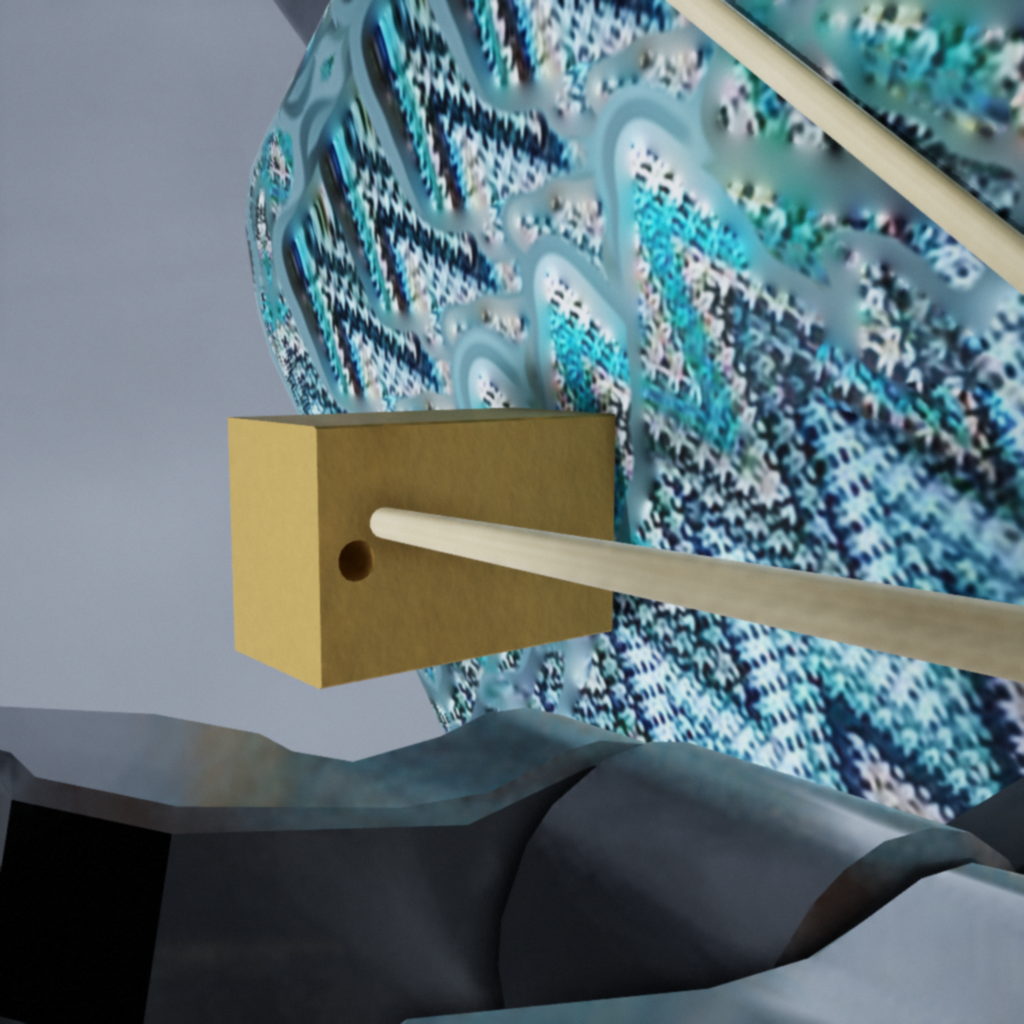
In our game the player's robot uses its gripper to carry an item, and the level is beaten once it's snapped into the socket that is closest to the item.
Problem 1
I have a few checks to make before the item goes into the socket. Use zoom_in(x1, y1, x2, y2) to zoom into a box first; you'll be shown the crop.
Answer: zoom_in(280, 390, 490, 600)
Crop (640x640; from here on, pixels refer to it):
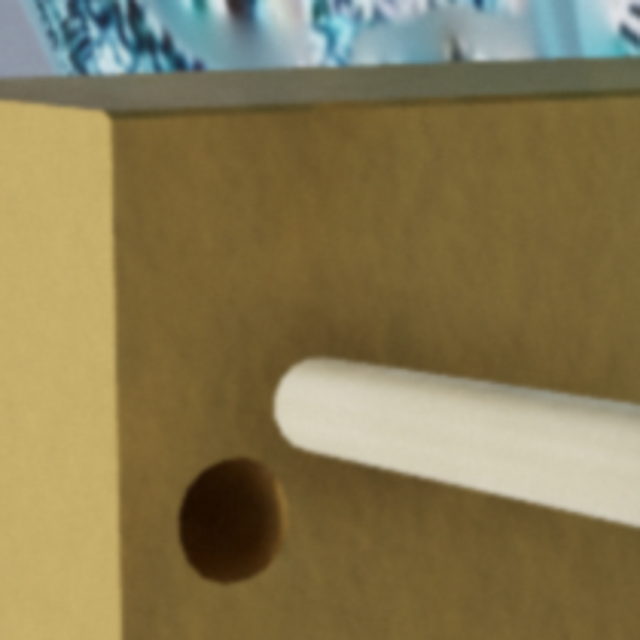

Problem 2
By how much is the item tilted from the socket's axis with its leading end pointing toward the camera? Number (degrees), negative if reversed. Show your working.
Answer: Leading end at (311, 403)
30 mm back along its center line: (524, 444)
If it were straight, that would be at (591, 464)
The difference has a component of 65.5 px toward the camera
At about 14.1 px/mm, that's 65.5 / 14.1 = 4.6 mm
Its rear end leans asin(4.6 / 30) = 9° that way, so its leading end points away from the camera
=> -9

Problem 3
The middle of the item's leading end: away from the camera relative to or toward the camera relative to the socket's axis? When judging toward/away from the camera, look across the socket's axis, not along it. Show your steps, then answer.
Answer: Leading end at (311, 403), socket at (233, 520)
Gap along the axis ≈ 9.7 mm
Pushed straight in, it lands at (233, 386)
Its miss has a component of 33.5 px toward the camera
Scale that way ≈ 12.97 px/mm
Offset = 33.5 / 12.97 = 2.6 mm
=> Toward

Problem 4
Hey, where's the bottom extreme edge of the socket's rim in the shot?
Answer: (218, 583)

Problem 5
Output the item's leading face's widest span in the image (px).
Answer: 94 px

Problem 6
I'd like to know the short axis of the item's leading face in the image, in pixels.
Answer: 85 px

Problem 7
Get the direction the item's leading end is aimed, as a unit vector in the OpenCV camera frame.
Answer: [-0.50, -0.07, 0.86]
